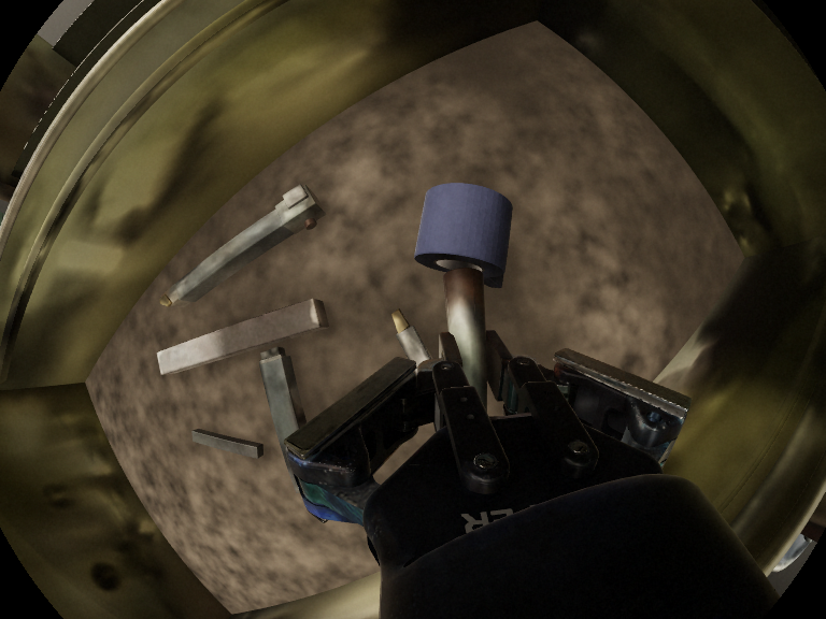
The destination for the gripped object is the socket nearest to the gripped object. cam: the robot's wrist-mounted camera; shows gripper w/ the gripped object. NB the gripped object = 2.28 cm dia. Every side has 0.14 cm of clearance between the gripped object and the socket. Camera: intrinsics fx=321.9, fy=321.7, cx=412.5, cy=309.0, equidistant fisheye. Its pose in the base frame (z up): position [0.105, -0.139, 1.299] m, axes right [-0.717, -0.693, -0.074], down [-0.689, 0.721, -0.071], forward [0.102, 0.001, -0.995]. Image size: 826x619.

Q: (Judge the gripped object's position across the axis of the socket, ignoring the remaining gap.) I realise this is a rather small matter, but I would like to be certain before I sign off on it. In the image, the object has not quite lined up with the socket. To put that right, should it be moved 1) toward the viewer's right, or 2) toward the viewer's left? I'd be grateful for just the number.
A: 2
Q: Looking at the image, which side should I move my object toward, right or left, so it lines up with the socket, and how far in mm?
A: Left, 2.9 mm
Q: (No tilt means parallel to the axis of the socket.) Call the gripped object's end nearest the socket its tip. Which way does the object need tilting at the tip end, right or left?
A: Right
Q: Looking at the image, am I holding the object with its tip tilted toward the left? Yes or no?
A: Yes
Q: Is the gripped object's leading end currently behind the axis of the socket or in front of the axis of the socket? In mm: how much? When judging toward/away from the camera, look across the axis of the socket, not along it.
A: Hard to tell from this view: somewhere between 7.0 mm in front and 5.0 mm behind. I'd look again from closer, or from another side.
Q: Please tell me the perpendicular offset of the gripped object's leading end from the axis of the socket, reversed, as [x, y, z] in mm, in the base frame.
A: [2.5, 1.7, 2.5]
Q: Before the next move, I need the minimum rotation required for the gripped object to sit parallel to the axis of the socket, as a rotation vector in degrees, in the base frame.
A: [-12, -8, -12]
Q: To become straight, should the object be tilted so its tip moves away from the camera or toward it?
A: It should be tilted so its tip moves toward the camera.
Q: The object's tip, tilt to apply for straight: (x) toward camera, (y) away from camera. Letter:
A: x
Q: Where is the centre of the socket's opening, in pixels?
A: (459, 266)
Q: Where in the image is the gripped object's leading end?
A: (463, 276)
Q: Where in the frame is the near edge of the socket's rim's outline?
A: (459, 261)
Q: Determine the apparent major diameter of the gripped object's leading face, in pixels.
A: 41 px
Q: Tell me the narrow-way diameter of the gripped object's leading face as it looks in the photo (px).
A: 17 px
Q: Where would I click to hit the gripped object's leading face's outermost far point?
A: (462, 284)
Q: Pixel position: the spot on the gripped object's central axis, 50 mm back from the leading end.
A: (469, 366)
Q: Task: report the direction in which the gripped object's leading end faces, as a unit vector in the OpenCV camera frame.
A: [-0.02, -0.95, 0.32]
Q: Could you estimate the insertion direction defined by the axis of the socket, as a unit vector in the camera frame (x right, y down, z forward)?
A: [0.18, -0.98, 0.06]
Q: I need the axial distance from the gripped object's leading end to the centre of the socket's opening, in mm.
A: 4.5 mm
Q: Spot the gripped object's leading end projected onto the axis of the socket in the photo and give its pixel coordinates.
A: (457, 274)
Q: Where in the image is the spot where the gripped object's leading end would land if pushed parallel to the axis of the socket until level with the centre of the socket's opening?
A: (464, 268)
